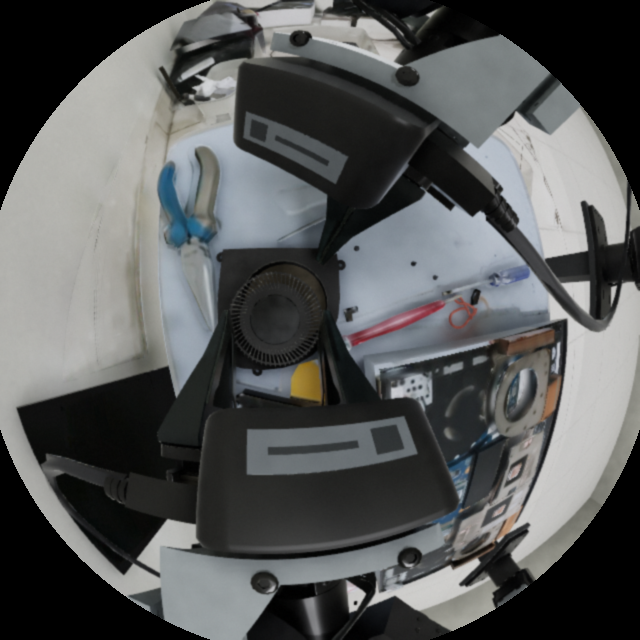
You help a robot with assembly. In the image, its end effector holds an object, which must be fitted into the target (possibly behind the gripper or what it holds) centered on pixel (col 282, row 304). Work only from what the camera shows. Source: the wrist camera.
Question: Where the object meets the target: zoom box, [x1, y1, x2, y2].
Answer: [150, 200, 370, 420]
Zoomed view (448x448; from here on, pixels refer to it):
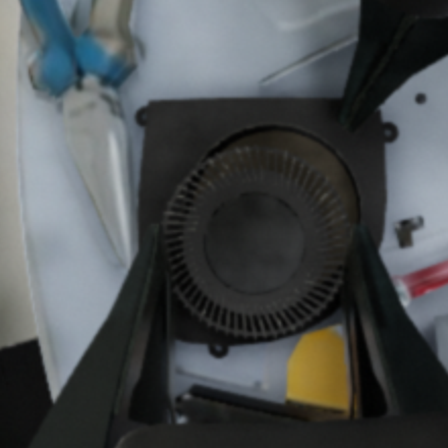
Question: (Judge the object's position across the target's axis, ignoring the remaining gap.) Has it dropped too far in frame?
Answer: Yes
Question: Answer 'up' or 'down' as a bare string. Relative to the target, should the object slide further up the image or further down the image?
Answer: up
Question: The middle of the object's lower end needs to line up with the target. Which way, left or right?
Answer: Right
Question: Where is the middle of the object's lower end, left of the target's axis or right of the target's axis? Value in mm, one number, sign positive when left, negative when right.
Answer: +3
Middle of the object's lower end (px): [255, 242]
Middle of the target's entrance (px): [270, 213]
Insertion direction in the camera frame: [-0.05, -0.05, 1.00]
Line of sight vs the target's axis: 7°
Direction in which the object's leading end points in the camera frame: [-0.15, -0.09, 0.98]
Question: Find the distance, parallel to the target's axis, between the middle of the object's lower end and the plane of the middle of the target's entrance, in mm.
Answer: Can't tell exactly from nearly end-on: roughly 2 to 18 mm. A look from the side would settle it.
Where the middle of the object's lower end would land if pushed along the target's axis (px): [260, 240]
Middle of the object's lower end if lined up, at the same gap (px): [266, 212]
